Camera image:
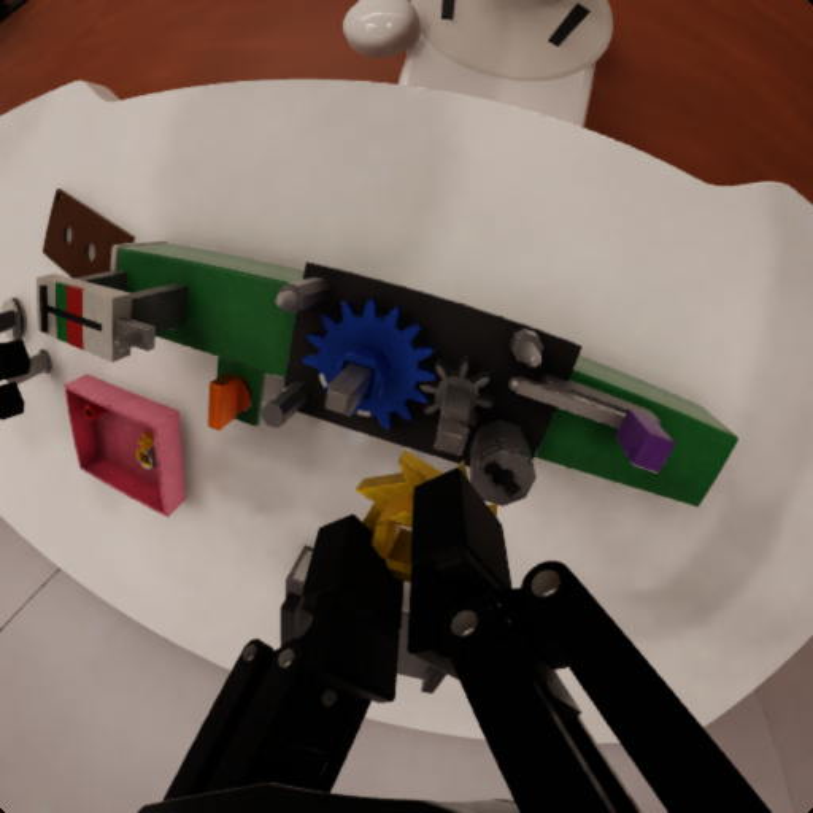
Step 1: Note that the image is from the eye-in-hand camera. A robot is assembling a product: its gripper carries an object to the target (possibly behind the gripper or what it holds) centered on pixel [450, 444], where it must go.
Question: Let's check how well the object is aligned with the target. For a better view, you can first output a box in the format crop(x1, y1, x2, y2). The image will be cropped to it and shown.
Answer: crop(270, 380, 510, 620)
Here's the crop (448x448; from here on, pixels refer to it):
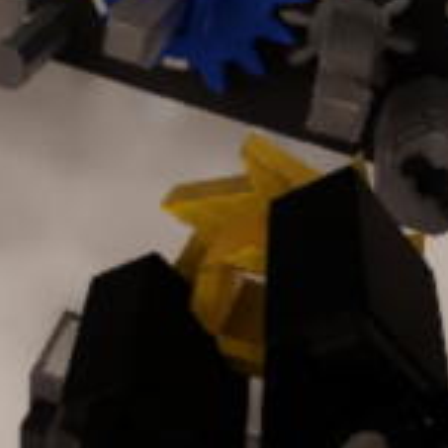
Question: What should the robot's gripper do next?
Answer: Tilt the object's tail end 5° right and 7° away from the camera, pivoting on its leading end. Move the object 3 mm right and 5 mm towards the camera. Then push it straight on.
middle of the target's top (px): [337, 120]
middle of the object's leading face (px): [291, 253]
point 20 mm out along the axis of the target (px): [327, 199]
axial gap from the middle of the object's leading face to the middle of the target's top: 25 mm
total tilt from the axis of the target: 9°
